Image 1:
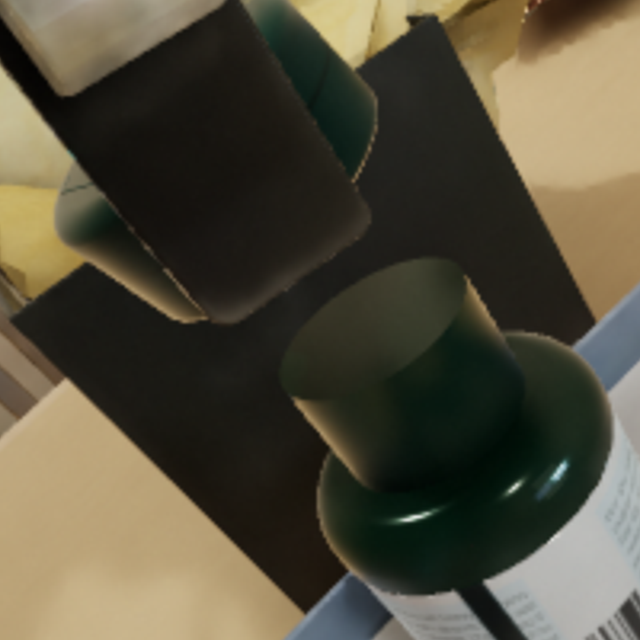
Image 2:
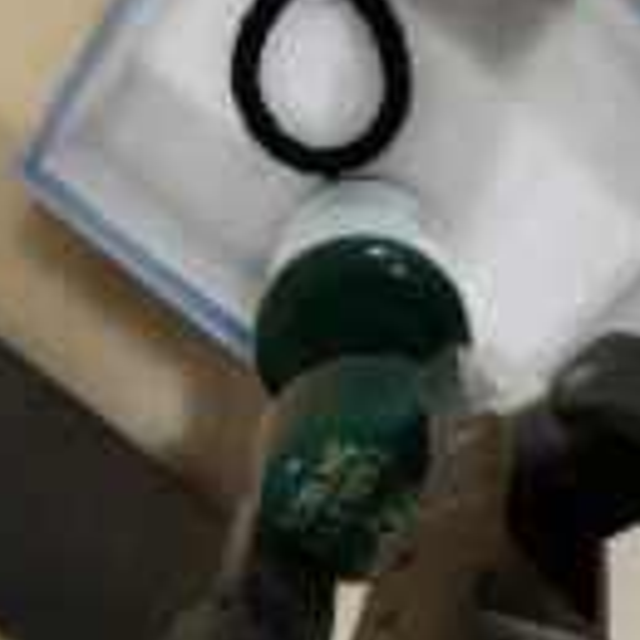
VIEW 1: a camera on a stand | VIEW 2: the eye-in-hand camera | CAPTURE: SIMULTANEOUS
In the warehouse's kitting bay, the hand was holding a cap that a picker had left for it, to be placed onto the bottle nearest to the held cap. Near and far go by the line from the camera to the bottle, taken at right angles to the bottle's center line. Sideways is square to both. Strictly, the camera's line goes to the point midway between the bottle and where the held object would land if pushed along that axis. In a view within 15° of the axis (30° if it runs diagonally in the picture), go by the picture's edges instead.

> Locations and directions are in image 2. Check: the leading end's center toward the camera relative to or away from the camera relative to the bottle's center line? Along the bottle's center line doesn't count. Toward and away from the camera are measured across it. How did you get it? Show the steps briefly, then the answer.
Image 2: leading end at [362, 445], bottle at [362, 389]
Image 1: leading end at [269, 201], bottle at [371, 325]
Let g be the gap along the axis, d the offset away from image 2's camera, and s the offset to the right in image 2
s ≈ 0.1 mm
In image 2 it looks 10.4 mm out along the axis: 0.39 g + 0.92 d = 10.4
In image 1 it looks 20.5 mm out along the axis: 0.9 g + 0.24 d - 0.37 s = 20.5
Solving: g = 22.3 mm, d = 1.8 mm
=> Away

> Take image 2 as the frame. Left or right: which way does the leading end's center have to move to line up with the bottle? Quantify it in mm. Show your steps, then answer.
Leading end at [362, 445], bottle at [362, 389]
Gap along the axis ≈ 22.4 mm
Pushed straight on, it lands at [362, 398]
Its miss has a component of 0.3 px right
Scale that way ≈ 4.88 px/mm
Offset = 0.3 / 4.88 = 0.1 mm
=> Left, 0.1 mm

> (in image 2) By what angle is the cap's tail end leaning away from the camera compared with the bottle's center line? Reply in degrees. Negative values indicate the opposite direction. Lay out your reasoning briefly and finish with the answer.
If it were straight, the cap would be seen about 26° from end-on
It's seen about 38° from end-on
Its tail end leans 38 - 26 = 12° away from the camera, so its leading end points toward the camera
=> 12

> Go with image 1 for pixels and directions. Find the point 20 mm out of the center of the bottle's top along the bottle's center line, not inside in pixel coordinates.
[292, 211]

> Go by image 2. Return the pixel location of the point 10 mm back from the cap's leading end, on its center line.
[370, 478]

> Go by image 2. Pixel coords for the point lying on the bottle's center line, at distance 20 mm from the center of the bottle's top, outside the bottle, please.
[362, 430]

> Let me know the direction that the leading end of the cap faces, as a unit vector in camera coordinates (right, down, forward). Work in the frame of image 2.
[-0.20, -0.58, 0.79]

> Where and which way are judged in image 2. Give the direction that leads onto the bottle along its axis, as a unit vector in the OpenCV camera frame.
[-0.05, -0.43, 0.90]

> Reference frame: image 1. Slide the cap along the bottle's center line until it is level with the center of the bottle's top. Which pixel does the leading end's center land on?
[360, 329]

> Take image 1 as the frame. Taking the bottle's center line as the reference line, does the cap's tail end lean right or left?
Left
